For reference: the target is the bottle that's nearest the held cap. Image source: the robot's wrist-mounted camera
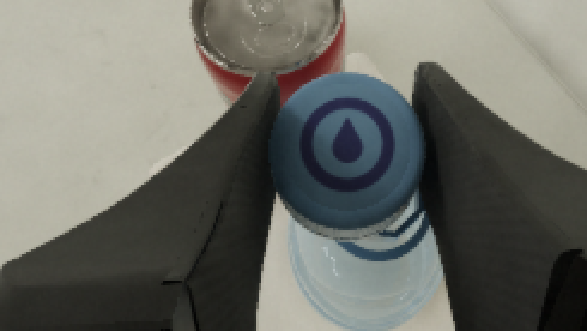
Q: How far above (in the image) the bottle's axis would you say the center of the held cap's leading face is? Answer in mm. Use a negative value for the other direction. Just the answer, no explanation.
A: -1.5
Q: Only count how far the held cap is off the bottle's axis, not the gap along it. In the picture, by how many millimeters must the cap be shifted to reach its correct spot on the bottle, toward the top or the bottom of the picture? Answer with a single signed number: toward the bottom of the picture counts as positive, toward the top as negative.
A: -1.5 mm
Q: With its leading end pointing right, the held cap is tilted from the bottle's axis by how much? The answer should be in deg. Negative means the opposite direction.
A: 0
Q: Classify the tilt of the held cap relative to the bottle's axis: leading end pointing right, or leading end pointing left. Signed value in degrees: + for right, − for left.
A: 0
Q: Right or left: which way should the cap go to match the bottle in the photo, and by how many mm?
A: Right, 9.1 mm
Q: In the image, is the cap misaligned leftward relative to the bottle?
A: Yes
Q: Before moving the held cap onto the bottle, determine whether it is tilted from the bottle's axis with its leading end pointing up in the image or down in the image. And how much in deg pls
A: Up, 1°
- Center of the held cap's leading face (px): (346, 160)
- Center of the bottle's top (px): (379, 187)
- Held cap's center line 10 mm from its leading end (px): (347, 147)
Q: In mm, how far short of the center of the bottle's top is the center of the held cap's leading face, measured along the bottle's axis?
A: Unclear when looking along the axis: probably 21 to 36 mm. A side view would help.
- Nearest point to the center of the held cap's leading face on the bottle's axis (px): (388, 154)
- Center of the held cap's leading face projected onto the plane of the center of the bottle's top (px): (345, 192)
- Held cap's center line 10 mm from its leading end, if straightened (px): (347, 146)
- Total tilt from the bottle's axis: 1°
